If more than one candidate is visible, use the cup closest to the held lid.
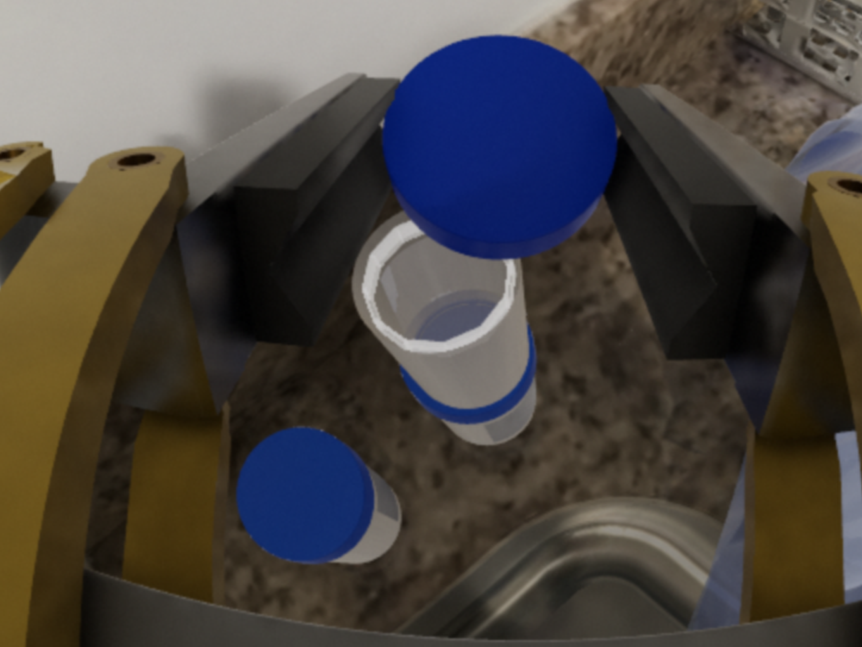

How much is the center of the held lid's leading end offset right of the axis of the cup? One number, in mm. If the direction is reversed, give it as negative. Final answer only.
+21.3
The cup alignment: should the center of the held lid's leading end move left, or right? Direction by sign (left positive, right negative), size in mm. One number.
+21.3
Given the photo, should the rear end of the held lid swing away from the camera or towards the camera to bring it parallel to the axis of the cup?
Away
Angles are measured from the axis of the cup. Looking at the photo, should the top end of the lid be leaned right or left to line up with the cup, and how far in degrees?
Left, 4°
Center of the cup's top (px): (436, 275)
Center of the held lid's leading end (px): (498, 152)
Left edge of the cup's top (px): (363, 296)
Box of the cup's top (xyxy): [362, 212, 512, 346]
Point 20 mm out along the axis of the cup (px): (419, 233)
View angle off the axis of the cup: 31°
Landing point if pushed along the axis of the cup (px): (516, 251)
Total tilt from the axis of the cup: 15°
